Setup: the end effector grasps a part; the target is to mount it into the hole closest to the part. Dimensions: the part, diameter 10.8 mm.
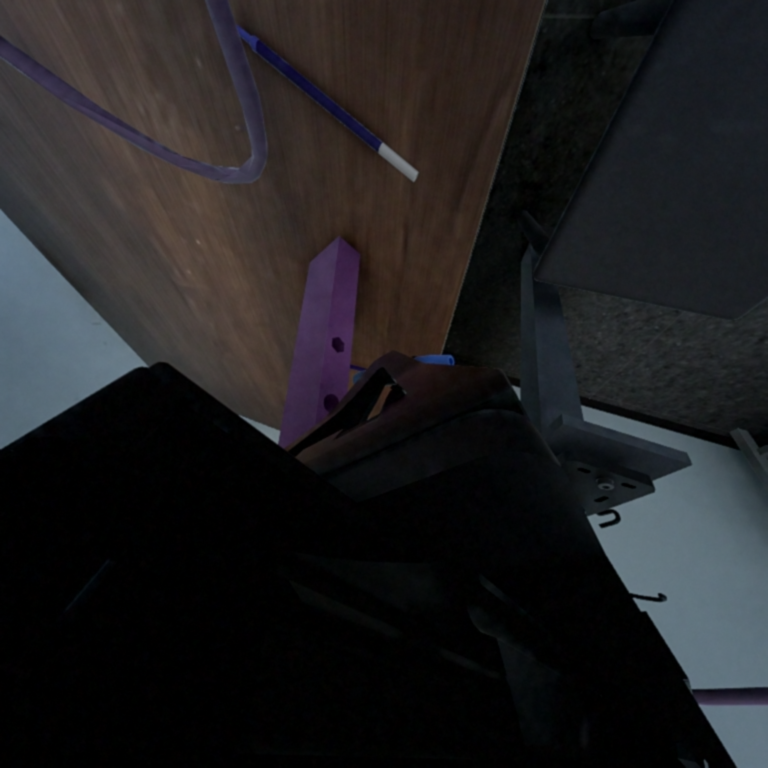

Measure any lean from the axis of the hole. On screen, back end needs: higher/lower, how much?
Higher, 3°
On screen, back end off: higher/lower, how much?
Lower, 3°
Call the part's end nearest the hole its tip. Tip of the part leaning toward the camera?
No
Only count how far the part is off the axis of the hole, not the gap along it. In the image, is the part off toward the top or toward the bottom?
Top
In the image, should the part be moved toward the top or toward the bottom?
Bottom
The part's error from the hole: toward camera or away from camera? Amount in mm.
Toward camera, 2.8 mm.
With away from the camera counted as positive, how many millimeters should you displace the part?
2.8 mm
